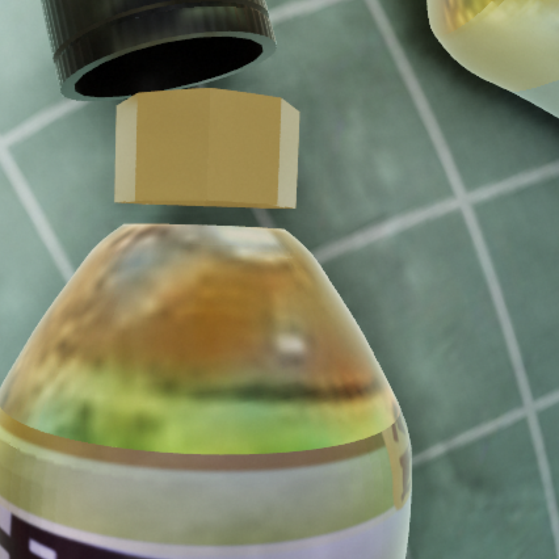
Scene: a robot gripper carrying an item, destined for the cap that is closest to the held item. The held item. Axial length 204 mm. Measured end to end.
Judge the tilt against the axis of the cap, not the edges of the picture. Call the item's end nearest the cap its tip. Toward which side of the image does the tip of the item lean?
Right

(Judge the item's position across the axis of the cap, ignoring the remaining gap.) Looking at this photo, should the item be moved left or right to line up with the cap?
It should be moved left.
